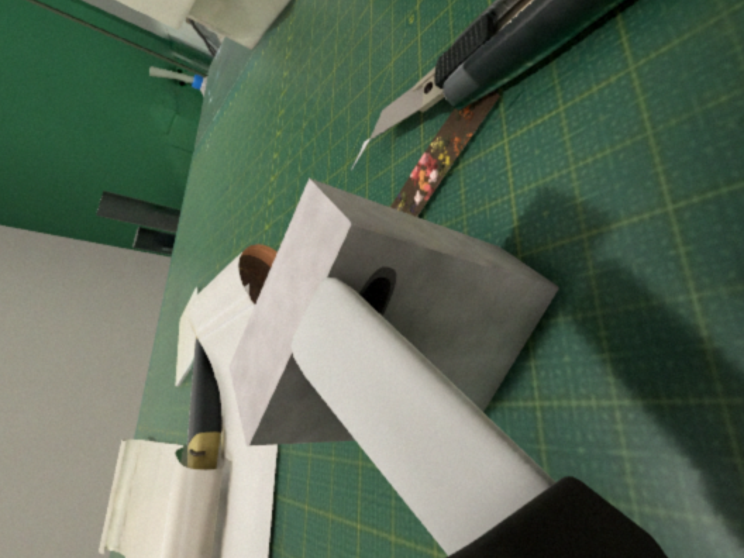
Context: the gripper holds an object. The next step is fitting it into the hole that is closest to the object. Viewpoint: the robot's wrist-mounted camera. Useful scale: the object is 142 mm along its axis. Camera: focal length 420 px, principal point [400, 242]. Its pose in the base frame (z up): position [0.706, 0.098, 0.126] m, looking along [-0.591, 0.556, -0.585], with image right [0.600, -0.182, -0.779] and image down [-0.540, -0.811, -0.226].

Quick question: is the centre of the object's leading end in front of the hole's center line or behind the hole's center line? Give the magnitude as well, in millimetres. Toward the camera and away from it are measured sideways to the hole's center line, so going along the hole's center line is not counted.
in front, 13.3 mm

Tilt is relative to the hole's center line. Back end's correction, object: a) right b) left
b

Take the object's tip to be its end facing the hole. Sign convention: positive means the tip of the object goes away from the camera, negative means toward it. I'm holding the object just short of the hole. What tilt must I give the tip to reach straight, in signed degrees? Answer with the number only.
20

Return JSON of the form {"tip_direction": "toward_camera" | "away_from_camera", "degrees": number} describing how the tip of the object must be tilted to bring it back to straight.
{"tip_direction": "away_from_camera", "degrees": 20}

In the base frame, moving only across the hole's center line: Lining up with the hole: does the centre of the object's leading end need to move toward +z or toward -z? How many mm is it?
-z, 16.2 mm

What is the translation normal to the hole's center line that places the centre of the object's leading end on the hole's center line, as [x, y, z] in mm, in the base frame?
[-1.6, -0.9, -16.2]

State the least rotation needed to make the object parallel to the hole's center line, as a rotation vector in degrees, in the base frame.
[-19, -11, 5]

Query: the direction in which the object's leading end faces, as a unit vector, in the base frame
[-0.40, 0.84, 0.37]

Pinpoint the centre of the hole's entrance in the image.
[362, 323]

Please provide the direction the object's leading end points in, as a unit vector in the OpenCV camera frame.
[-0.68, -0.55, 0.48]

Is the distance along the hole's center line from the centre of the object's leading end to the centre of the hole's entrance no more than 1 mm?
yes

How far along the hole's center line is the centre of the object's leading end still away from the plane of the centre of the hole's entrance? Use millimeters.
0.8 mm

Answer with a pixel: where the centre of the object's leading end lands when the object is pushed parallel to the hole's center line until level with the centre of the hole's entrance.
[306, 308]

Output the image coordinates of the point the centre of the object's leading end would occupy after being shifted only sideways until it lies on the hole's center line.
[363, 325]

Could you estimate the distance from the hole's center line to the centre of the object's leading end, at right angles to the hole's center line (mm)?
16.3 mm
